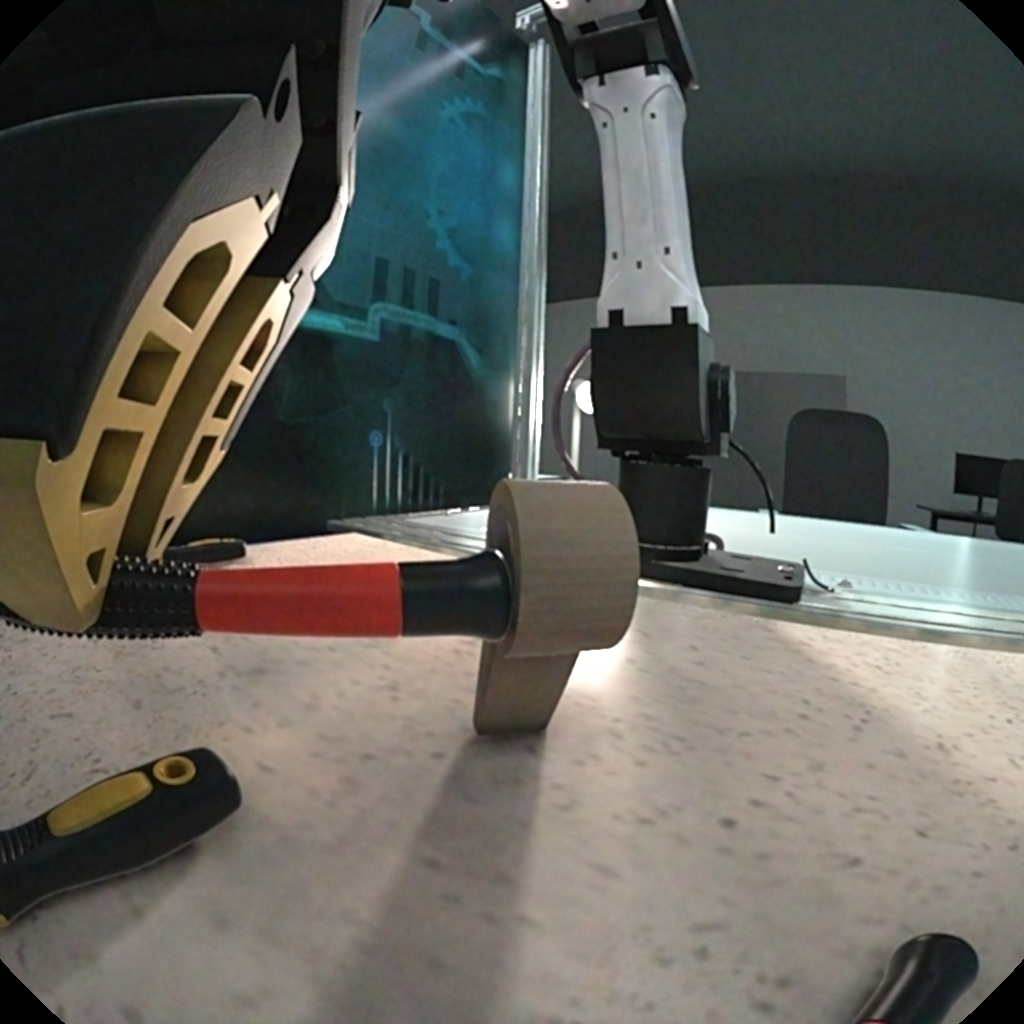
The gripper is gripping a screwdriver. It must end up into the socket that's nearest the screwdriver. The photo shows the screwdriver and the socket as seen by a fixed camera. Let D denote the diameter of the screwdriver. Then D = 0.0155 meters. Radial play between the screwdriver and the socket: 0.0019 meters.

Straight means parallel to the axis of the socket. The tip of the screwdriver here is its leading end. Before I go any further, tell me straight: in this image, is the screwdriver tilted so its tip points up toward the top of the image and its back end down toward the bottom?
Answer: Yes
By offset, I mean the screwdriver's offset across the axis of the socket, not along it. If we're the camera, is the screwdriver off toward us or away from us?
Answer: toward us
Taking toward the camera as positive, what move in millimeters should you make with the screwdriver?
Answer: -4 mm
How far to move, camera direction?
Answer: 4 mm away from the camera.
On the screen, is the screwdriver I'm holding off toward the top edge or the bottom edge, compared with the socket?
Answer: bottom
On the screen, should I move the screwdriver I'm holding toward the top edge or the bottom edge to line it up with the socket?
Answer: top
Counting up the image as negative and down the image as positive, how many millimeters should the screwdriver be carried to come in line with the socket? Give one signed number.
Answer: -5 mm
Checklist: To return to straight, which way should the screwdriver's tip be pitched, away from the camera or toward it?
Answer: The tip should be pitched 7° toward the camera.
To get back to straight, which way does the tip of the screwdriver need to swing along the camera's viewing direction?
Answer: Toward the camera
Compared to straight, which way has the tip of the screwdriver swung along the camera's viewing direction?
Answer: Away from the camera
